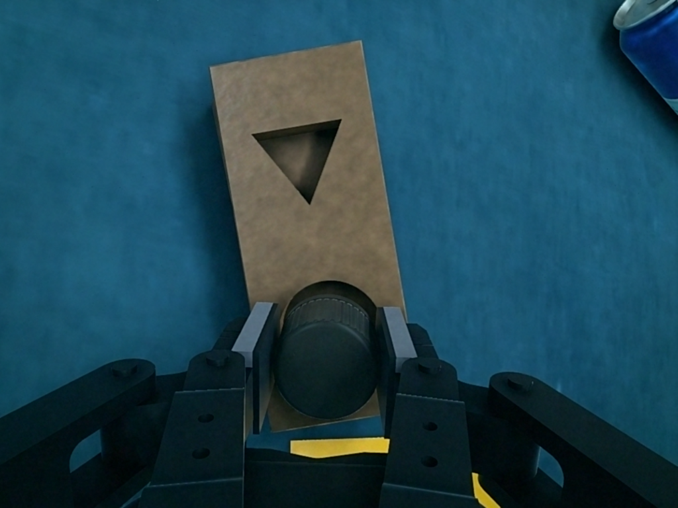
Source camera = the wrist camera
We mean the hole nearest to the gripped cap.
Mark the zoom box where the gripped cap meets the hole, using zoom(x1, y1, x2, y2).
zoom(240, 230, 440, 430)
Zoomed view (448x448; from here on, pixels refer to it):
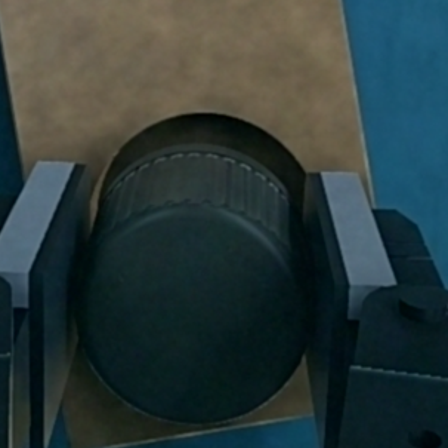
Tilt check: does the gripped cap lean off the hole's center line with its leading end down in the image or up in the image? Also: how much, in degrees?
up, 14 degrees
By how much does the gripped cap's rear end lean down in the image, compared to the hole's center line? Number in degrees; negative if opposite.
+14
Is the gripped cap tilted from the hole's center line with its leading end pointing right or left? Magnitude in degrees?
right, 1 degree
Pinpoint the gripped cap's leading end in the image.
(199, 249)
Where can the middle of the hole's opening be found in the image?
(205, 236)
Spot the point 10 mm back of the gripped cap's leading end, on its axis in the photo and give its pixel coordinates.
(195, 283)
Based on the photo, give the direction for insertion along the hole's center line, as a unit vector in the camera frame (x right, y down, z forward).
[0.01, -0.02, 1.00]
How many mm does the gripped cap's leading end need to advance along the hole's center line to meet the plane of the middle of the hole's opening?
Unclear from nearly end-on: probably 0 to 17 mm. A side view would help.
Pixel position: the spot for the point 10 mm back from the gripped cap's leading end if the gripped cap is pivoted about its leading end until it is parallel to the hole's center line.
(196, 264)
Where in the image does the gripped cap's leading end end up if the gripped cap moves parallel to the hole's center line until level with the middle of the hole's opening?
(201, 234)
